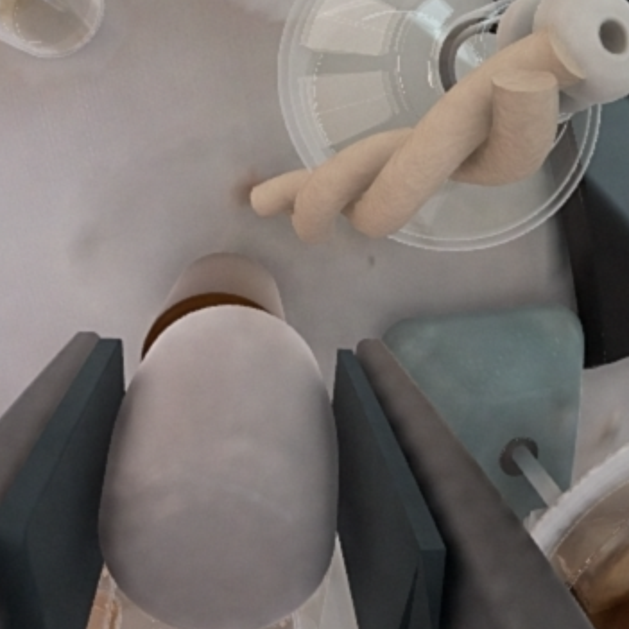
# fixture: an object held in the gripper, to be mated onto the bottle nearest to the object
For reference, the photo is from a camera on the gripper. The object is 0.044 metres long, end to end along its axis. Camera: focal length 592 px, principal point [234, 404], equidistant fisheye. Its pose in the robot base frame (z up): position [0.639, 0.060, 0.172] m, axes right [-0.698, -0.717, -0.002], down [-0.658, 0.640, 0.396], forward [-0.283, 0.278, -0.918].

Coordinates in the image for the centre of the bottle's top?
[217, 373]

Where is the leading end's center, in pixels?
[230, 394]

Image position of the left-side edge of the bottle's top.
[143, 369]

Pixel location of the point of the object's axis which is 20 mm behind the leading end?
[224, 452]

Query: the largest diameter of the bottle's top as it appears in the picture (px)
148

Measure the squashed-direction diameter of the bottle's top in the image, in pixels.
139

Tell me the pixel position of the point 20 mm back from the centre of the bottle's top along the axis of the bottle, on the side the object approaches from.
[214, 414]

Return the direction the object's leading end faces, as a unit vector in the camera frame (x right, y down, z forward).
[0.03, -0.39, 0.92]

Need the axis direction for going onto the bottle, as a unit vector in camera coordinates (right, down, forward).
[0.00, -0.40, 0.92]

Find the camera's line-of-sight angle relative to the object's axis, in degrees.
22

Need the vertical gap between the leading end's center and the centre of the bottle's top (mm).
23.6

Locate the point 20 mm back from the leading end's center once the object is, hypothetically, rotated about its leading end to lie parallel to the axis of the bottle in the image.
[229, 453]

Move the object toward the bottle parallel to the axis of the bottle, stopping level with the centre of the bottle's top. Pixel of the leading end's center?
[231, 348]

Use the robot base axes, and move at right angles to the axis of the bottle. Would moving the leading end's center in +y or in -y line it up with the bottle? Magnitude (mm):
5.5 mm +y

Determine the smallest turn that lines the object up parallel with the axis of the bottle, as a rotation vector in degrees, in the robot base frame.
[1, -1, 0]

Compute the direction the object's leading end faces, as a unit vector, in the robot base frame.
[-0.02, -0.02, -1.00]

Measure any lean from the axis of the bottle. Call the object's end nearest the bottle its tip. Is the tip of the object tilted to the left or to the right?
The tip is tilted to the right.

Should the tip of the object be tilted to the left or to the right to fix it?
The tip should be tilted to the left.

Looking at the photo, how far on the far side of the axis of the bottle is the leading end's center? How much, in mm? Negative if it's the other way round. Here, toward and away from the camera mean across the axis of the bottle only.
-5.3

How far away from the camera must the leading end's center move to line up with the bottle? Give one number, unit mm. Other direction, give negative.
5.3

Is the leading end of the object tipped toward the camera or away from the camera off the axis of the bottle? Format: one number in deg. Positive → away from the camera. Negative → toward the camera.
0

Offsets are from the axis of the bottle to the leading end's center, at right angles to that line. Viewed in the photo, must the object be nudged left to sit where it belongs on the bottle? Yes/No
Yes

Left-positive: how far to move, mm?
2.4 mm
